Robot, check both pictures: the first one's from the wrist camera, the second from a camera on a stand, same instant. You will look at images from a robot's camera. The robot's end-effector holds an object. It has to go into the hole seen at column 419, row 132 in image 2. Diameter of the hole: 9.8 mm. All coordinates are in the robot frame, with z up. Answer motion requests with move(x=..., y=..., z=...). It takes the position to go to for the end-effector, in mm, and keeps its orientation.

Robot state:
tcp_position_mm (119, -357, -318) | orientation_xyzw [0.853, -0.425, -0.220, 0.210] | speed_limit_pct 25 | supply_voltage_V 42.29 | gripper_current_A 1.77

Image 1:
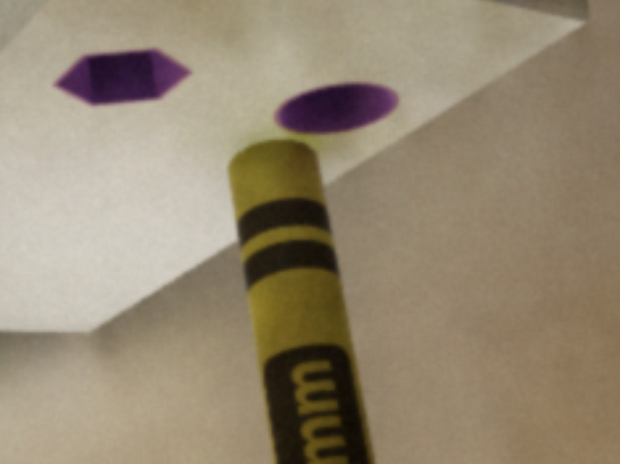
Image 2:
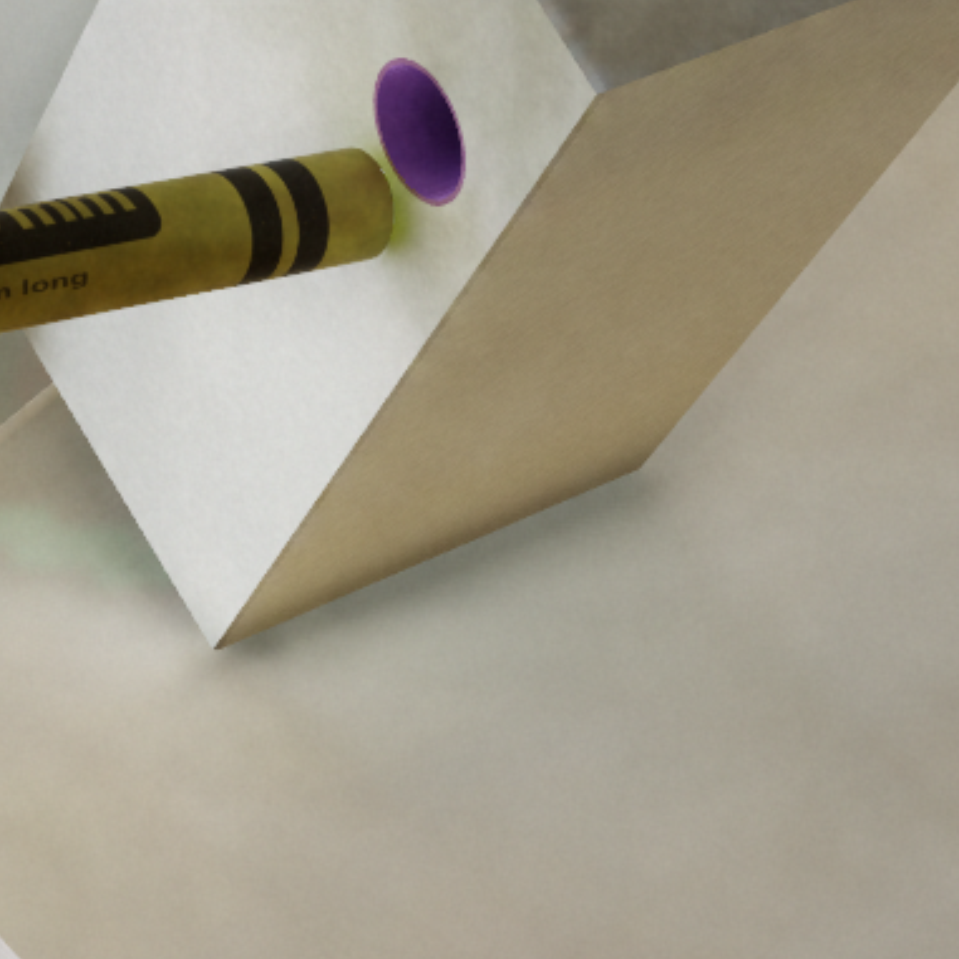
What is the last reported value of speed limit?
25%
